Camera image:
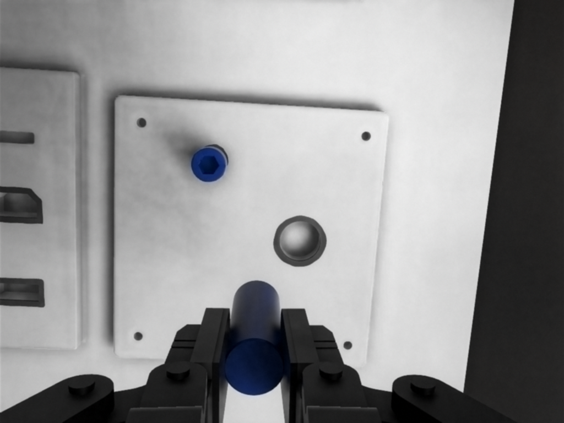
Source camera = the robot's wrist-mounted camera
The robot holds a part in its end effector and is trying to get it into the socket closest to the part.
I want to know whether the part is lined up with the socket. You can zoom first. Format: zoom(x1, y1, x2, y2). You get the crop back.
zoom(140, 200, 350, 410)
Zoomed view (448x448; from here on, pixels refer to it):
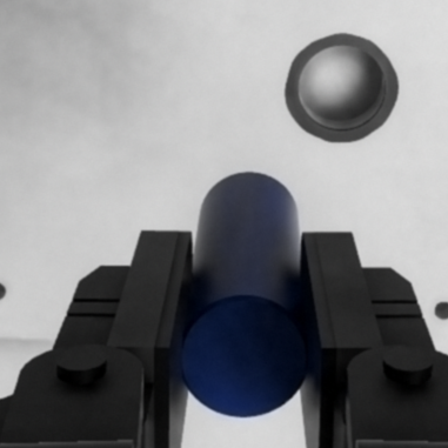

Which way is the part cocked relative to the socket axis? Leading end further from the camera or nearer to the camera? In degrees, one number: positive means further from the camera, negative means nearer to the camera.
0

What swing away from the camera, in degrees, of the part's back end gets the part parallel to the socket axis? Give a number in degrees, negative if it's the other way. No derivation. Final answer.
0

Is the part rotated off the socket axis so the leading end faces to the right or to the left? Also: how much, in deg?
0°

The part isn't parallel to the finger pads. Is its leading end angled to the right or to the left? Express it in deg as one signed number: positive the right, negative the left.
1

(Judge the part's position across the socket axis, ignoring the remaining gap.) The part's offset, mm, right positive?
-18.7 mm

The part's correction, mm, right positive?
18.7 mm

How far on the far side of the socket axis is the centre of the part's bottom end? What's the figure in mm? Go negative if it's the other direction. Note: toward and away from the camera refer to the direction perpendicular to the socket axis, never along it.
11.0

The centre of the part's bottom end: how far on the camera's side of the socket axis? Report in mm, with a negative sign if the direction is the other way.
-11.0
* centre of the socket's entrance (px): (342,88)
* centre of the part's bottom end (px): (248,218)
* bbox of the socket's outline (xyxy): [298, 45, 385, 130]
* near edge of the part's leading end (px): (244,171)
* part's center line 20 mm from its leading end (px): (247,266)
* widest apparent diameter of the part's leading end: 99 px
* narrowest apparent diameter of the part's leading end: 93 px
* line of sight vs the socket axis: 14°
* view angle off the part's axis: 20°
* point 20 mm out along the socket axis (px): (349,114)
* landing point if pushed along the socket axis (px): (252,151)
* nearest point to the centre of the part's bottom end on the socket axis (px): (356,143)
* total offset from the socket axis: 21.7 mm
